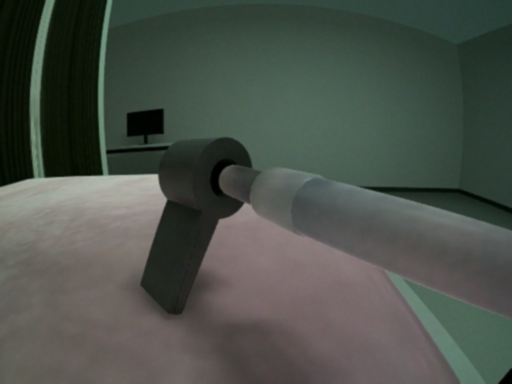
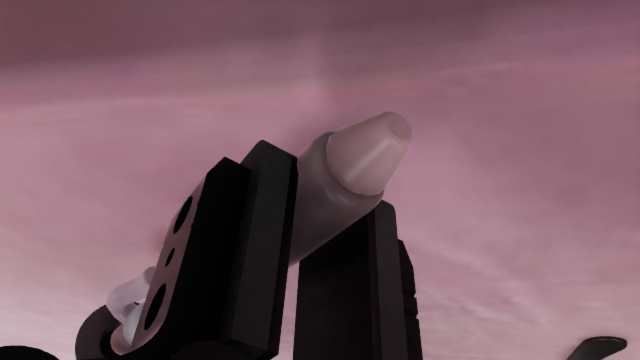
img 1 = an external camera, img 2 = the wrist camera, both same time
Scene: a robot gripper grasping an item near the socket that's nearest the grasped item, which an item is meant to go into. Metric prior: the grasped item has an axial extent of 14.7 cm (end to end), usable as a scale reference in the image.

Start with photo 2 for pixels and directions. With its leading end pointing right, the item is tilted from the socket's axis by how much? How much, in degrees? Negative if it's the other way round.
-12

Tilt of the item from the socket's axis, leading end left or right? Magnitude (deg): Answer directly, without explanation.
Left, 12°

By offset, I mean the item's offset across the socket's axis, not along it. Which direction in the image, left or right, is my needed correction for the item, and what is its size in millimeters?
Left, 1.0 mm

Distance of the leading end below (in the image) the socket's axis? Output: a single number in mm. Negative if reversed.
0.3

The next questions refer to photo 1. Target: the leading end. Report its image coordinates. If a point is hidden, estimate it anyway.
(230, 179)

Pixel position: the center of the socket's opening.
(226, 178)

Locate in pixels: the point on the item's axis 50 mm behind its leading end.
(366, 225)

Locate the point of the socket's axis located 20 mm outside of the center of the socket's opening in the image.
(271, 185)

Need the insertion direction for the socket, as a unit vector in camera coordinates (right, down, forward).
[-0.77, -0.15, 0.62]

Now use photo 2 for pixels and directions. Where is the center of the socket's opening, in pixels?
(121, 342)

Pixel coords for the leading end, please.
(125, 341)

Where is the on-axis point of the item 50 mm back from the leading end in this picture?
(174, 303)

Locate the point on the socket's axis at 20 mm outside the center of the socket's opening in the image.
(125, 328)

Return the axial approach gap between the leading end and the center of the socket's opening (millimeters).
3.3 mm

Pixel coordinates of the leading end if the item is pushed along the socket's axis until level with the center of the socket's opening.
(124, 343)

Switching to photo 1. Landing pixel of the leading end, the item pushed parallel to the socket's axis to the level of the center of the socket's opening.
(224, 178)

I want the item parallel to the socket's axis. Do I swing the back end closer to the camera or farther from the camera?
Farther

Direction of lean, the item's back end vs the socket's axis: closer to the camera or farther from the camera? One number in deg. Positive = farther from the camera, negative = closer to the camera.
-11
